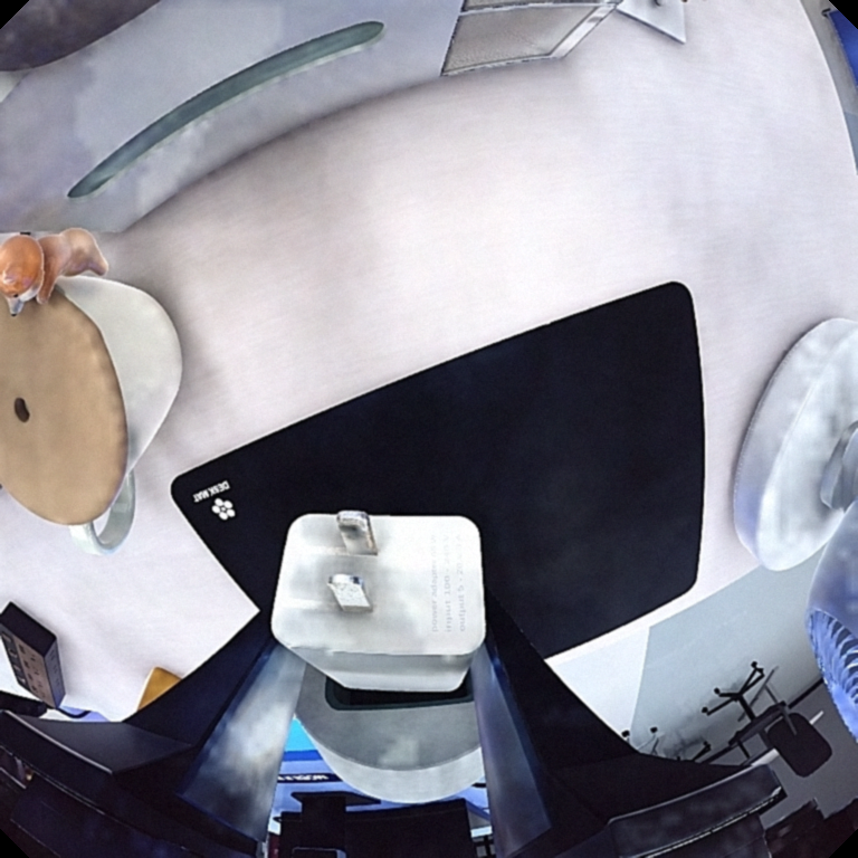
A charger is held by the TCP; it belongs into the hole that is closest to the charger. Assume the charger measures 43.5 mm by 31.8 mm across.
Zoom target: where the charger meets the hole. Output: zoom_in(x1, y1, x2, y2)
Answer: zoom_in(190, 330, 710, 850)
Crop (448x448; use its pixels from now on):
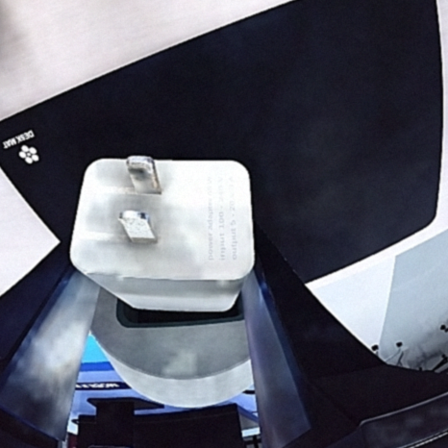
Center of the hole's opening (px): [183, 283]
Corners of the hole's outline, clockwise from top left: [128, 253], [235, 245], [249, 314], [122, 323]
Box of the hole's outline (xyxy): [122, 245, 249, 323]
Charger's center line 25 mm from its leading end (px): [176, 258]
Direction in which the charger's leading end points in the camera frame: [0.01, 0.69, 0.73]
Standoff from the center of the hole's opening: 7.0 mm
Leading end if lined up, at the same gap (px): [182, 274]
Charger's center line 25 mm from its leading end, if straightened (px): [176, 234]
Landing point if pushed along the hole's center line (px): [182, 283]

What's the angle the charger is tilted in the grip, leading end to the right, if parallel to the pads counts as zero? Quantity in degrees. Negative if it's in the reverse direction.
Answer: +1

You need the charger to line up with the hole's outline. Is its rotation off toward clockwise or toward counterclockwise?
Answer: It's off toward clockwise.

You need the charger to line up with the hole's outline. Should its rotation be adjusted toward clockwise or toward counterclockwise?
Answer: It should be adjusted toward counterclockwise.

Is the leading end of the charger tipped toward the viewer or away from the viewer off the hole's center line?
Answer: Away

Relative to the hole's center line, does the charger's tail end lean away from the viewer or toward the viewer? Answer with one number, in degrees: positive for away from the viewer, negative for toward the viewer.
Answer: -23

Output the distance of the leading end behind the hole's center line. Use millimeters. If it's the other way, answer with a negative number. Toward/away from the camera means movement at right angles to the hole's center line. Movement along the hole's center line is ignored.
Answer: +0.2
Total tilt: 23 degrees
